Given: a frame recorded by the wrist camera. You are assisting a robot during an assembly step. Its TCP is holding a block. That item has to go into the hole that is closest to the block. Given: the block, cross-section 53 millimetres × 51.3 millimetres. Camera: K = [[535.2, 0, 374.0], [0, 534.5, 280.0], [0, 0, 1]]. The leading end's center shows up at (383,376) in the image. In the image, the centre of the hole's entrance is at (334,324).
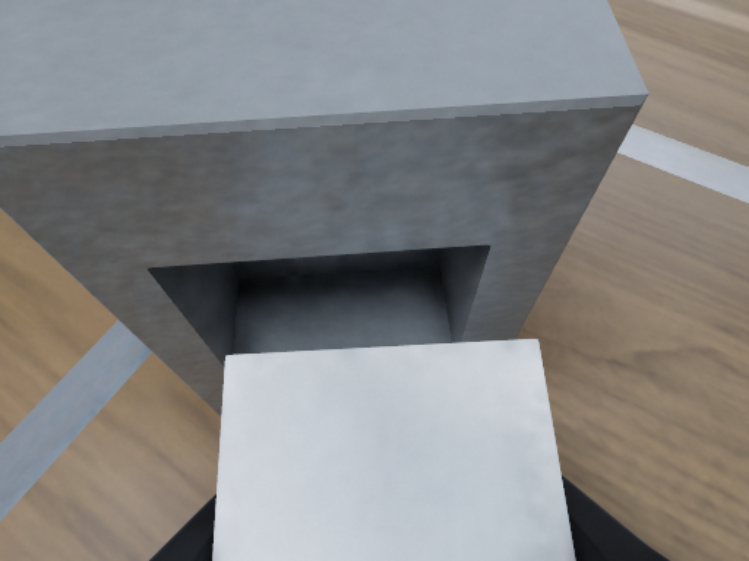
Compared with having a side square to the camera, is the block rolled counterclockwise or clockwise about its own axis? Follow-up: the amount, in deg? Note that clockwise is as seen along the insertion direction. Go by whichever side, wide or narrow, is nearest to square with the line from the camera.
counterclockwise, 0.4°
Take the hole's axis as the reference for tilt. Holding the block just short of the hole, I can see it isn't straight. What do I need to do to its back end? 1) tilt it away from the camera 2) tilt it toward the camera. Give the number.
2
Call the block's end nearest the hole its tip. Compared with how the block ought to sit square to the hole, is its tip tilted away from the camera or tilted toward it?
Toward it
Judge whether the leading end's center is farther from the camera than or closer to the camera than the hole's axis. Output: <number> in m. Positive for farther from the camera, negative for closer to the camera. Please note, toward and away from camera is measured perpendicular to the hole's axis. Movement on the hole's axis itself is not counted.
0.007
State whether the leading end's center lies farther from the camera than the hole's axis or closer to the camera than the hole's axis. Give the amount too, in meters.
farther, 0.007 m
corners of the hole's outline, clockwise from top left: (146,268), (491,244), (454,361), (231,376)
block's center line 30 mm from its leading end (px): (392,532)
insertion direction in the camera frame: [-0.07, -0.87, 0.48]
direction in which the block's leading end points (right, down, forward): [-0.05, -0.92, 0.38]
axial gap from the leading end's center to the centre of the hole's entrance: 0.010 m
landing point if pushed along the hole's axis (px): (380,335)
